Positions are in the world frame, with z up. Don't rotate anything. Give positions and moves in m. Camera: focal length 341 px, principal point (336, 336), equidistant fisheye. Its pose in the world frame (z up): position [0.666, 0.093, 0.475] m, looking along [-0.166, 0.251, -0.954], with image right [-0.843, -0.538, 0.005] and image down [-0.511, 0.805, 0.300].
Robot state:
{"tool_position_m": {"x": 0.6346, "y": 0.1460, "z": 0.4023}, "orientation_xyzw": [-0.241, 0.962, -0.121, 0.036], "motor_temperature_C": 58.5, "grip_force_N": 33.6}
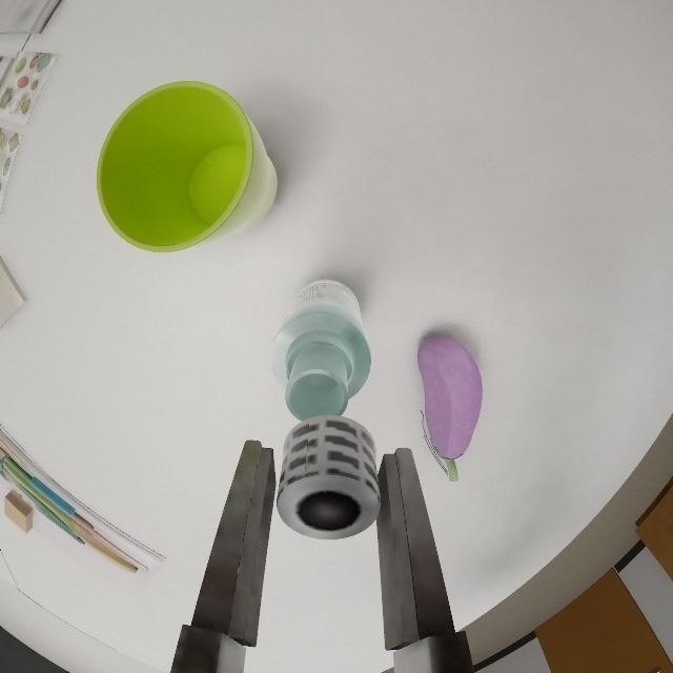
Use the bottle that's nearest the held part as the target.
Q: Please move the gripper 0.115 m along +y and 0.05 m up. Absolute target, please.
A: {"x": 0.6346, "y": 0.2610, "z": 0.4523}
